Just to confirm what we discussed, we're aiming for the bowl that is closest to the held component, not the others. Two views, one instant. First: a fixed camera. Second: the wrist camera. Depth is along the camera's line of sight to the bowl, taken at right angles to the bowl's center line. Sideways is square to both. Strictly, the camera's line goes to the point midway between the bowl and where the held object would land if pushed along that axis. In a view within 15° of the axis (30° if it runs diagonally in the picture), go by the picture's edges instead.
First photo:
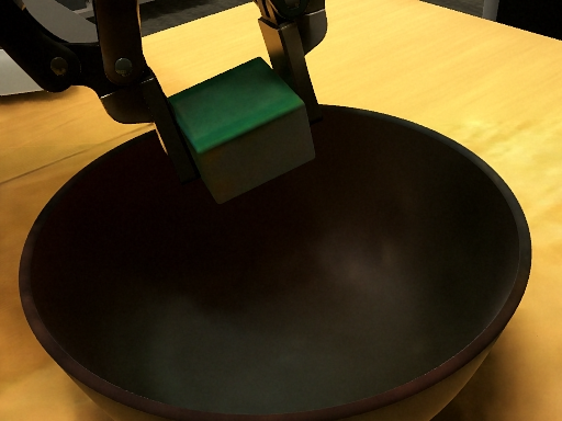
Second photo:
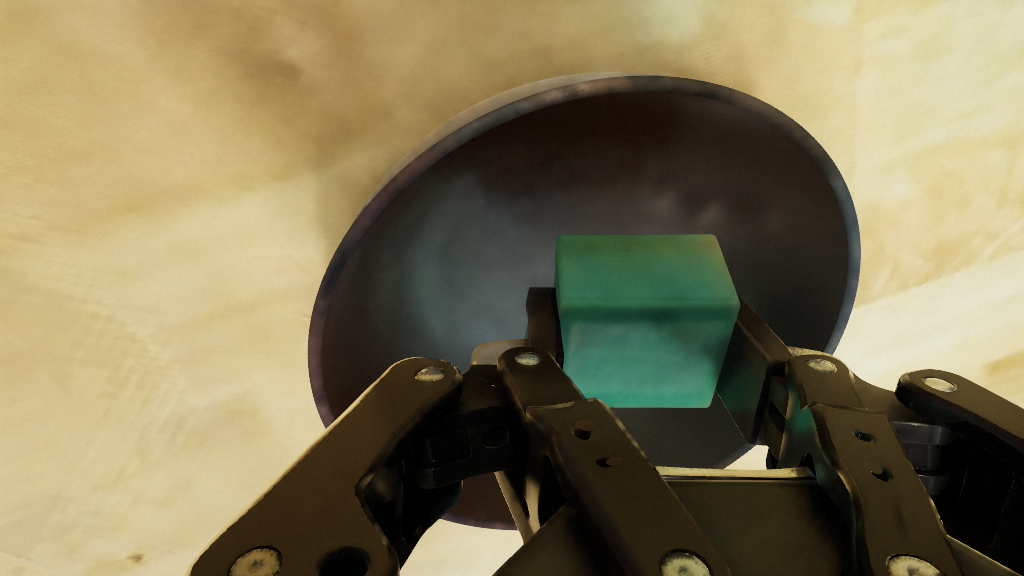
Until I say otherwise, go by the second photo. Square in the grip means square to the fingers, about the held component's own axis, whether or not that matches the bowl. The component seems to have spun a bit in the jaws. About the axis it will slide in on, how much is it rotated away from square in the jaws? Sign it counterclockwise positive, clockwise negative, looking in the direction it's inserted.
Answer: 2.3°
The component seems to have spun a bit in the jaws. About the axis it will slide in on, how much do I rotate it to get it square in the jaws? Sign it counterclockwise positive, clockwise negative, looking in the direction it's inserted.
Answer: -2.3°
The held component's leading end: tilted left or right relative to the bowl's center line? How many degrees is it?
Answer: 13.1° right
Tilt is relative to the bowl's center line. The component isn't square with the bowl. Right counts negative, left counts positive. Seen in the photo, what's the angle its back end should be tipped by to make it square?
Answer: -13.1°
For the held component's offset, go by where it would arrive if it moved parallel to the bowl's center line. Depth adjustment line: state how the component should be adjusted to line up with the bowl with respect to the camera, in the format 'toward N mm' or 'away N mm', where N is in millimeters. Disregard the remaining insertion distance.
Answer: away 26.0 mm
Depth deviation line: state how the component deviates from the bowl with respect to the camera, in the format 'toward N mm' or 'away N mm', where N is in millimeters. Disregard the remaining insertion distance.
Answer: toward 26.0 mm
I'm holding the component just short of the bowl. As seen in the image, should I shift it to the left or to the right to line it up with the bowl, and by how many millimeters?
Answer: To the left, 16.2 mm
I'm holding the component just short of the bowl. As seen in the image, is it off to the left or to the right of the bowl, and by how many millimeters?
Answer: To the right, 16.2 mm
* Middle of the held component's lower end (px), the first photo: [247, 154]
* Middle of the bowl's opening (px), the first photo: [272, 214]
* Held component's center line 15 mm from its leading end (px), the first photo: [238, 123]
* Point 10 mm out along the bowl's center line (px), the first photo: [270, 190]
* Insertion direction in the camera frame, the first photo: [0.06, 0.81, 0.59]
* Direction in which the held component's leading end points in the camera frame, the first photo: [0.20, 0.67, 0.72]
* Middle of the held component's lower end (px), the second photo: [627, 287]
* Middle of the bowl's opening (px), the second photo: [599, 358]
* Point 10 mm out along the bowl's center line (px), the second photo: [609, 380]
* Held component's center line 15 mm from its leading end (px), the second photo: [635, 327]
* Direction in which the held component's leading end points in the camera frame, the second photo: [0.01, -0.67, 0.75]
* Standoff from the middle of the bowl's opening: 6.9 mm
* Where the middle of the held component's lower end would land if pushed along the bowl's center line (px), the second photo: [619, 273]
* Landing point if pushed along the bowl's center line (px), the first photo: [249, 170]
